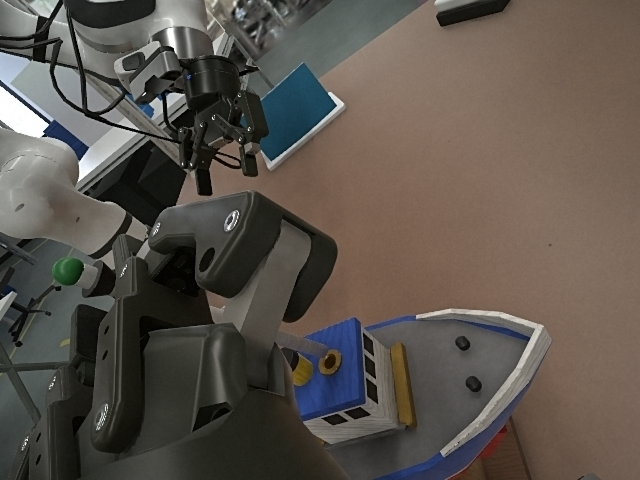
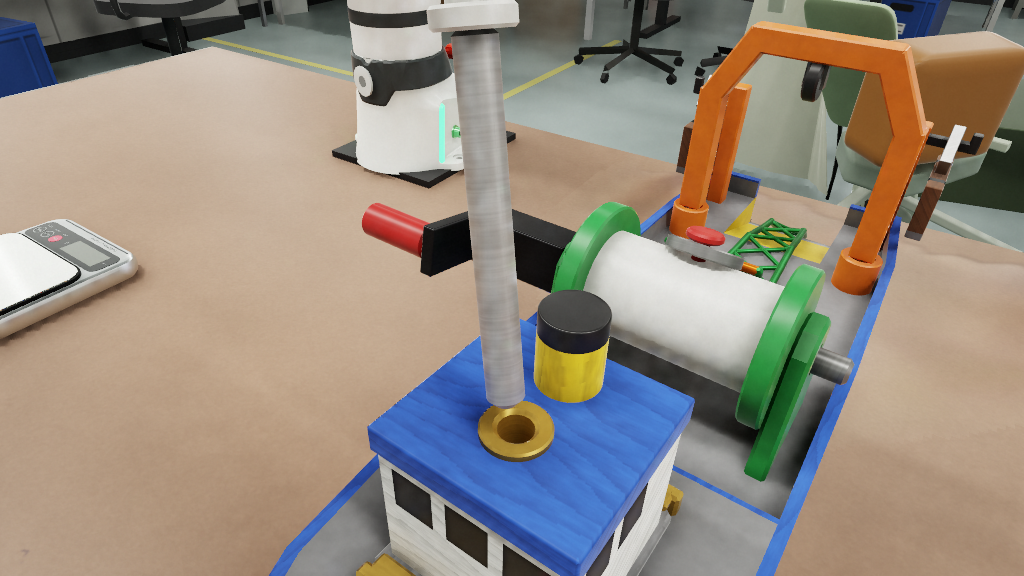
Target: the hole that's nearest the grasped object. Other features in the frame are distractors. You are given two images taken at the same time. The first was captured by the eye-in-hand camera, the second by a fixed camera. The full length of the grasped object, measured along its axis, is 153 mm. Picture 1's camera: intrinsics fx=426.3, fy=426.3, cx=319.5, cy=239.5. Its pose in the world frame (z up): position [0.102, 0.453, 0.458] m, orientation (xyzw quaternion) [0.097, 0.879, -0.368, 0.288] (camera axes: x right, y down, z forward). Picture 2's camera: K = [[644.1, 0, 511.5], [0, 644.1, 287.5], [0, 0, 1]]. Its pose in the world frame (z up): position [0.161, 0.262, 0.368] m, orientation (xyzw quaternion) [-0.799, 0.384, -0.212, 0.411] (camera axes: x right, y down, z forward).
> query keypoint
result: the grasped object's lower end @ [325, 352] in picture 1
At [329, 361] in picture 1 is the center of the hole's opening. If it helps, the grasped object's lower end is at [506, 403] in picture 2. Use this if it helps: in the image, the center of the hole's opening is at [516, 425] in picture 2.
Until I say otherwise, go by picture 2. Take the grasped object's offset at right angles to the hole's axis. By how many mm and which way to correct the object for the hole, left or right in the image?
2.2 mm right
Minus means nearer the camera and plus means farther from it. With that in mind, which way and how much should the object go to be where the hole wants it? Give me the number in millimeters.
+3.5 mm
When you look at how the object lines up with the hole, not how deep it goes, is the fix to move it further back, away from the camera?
Yes
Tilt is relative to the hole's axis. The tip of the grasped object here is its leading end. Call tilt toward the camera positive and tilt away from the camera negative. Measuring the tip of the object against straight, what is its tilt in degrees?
+13°
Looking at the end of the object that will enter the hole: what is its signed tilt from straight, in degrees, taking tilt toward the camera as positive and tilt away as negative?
13°
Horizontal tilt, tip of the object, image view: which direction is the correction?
Left
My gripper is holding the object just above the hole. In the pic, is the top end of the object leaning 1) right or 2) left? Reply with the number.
2
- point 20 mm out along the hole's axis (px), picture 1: [309, 347]
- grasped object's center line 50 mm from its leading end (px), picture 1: [262, 332]
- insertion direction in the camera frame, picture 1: [0.58, 0.59, 0.56]
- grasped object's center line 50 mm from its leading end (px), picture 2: [485, 162]
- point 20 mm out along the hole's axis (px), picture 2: [518, 357]
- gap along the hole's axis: 10.4 mm
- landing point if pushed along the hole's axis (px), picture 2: [505, 437]
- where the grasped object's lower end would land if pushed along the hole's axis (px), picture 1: [334, 359]
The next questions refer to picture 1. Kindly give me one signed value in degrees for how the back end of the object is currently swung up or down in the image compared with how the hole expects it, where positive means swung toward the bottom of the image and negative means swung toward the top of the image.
+14°
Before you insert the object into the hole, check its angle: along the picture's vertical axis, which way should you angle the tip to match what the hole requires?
Down
